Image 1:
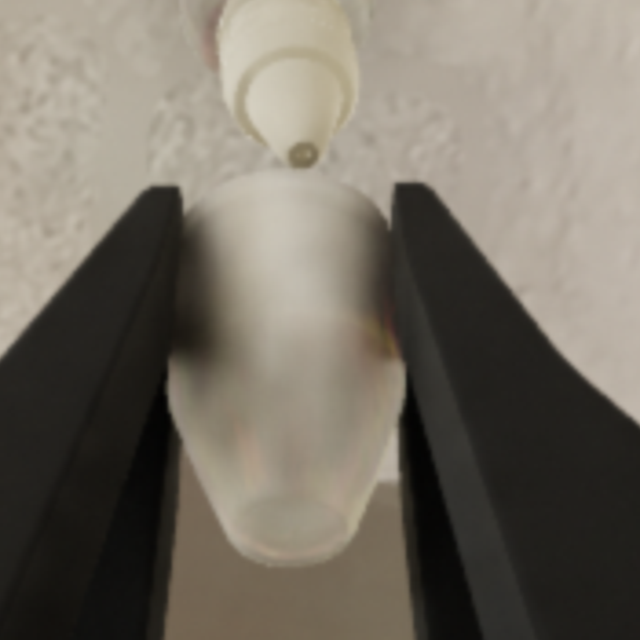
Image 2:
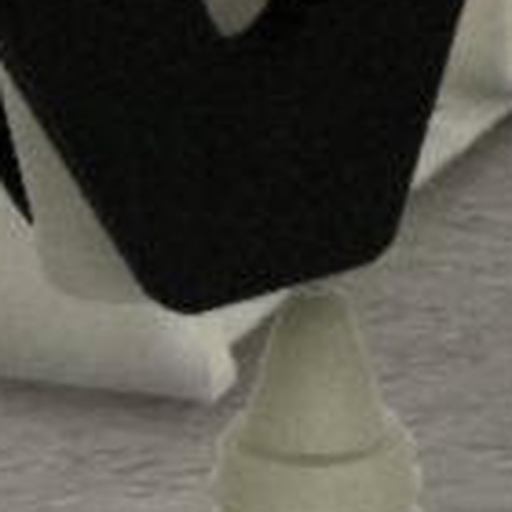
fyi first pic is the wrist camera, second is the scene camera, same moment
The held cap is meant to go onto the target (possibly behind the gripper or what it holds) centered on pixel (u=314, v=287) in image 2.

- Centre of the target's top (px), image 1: (303, 155)
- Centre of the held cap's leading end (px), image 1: (282, 249)
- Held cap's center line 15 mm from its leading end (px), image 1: (287, 399)
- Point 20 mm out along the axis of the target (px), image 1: (319, 308)
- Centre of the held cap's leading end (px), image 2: (194, 238)
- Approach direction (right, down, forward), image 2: [0.07, 0.92, 0.40]
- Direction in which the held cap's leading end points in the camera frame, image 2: [0.24, 0.88, 0.42]
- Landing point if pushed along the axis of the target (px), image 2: (196, 296)
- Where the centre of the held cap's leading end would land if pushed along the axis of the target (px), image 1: (280, 223)

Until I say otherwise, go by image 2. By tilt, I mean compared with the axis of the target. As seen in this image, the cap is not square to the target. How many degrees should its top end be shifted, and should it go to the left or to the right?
9.8 degrees, to the right

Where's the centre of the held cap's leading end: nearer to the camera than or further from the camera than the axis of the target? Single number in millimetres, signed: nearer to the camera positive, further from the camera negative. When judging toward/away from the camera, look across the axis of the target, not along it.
0.8

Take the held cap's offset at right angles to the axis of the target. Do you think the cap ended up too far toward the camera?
Yes

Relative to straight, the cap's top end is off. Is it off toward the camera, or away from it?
toward

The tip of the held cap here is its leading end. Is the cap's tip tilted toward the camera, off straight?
No.

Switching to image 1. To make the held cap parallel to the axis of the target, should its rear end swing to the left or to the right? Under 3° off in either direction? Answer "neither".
neither
